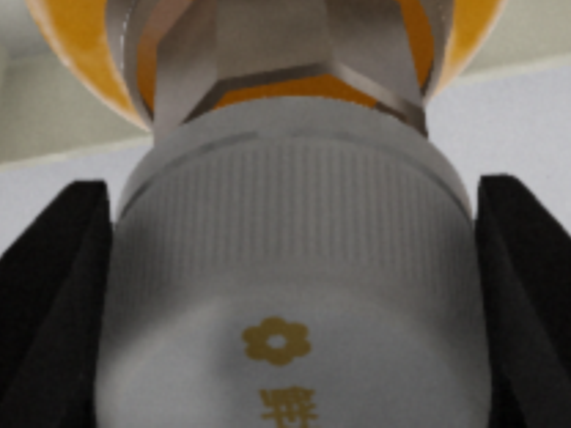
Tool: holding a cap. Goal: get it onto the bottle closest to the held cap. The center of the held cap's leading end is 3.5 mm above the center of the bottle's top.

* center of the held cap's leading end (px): (294, 230)
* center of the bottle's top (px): (297, 176)
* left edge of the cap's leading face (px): (116, 241)
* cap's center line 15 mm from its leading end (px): (293, 380)
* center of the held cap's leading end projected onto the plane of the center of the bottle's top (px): (291, 201)
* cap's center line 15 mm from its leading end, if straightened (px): (307, 374)
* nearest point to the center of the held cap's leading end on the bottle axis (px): (300, 205)

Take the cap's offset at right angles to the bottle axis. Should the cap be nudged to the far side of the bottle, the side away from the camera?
No

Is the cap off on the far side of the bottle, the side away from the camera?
Yes

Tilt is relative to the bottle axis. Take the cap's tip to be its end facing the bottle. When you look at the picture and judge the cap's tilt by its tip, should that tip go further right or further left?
The tip should go further left.

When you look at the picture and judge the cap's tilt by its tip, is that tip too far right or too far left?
The tip is too far right.

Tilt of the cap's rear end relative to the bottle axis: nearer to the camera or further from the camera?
further

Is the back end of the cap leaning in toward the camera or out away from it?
away
